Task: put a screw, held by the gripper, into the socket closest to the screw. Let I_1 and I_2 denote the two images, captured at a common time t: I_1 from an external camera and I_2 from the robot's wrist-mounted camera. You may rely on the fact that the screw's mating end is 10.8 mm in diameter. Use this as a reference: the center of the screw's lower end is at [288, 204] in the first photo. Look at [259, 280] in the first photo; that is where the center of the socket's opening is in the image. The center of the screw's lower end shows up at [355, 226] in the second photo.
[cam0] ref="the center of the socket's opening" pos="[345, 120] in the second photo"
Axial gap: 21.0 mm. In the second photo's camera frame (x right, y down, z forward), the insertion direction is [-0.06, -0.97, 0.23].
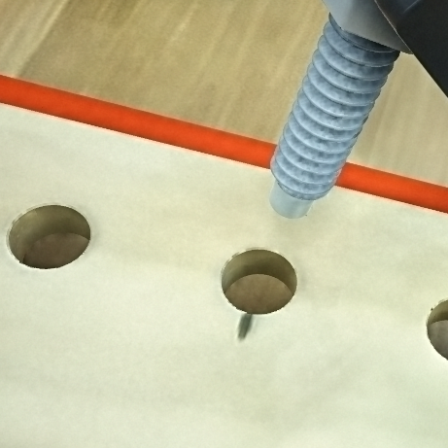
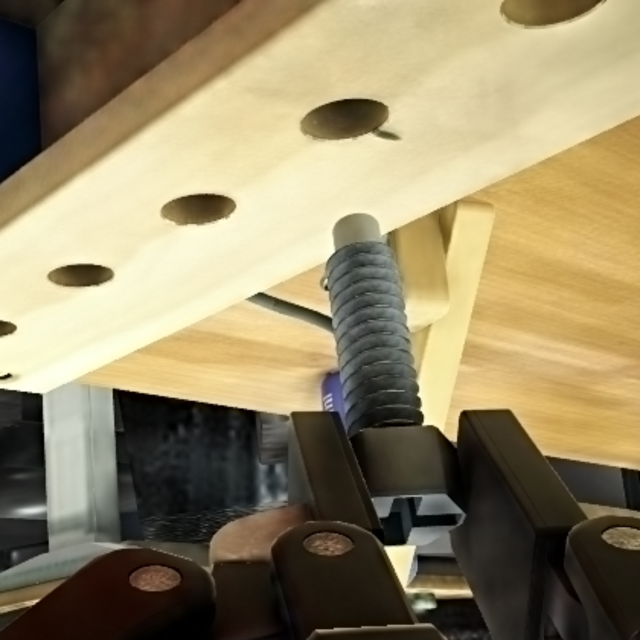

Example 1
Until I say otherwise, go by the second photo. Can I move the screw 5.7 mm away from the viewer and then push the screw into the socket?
Not yet. Swing the screw's tail end 15.7° away from the viewer, pivoting on its leading end. Then make that move, and slide it straight in.
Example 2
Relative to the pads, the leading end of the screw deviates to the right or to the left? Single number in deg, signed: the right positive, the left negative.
-1.5
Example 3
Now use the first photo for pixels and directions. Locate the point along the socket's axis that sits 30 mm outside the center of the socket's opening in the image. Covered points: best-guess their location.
[261, 187]
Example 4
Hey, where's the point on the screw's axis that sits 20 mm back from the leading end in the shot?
[326, 119]
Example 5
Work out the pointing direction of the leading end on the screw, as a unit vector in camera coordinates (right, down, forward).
[-0.40, 0.57, 0.72]
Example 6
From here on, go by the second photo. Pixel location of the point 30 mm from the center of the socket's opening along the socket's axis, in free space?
[363, 292]
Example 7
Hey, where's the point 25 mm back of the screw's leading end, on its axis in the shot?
[375, 360]
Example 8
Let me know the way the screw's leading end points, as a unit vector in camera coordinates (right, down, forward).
[-0.03, -0.87, 0.49]
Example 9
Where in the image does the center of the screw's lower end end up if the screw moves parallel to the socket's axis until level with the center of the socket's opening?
[342, 104]
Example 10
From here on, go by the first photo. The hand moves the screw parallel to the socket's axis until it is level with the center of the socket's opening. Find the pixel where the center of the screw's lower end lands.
[283, 265]
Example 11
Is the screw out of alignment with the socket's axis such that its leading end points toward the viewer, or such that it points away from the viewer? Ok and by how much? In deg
toward, 7.7°
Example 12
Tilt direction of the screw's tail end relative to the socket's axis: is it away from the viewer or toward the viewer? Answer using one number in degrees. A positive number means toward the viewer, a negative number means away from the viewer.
-7.7
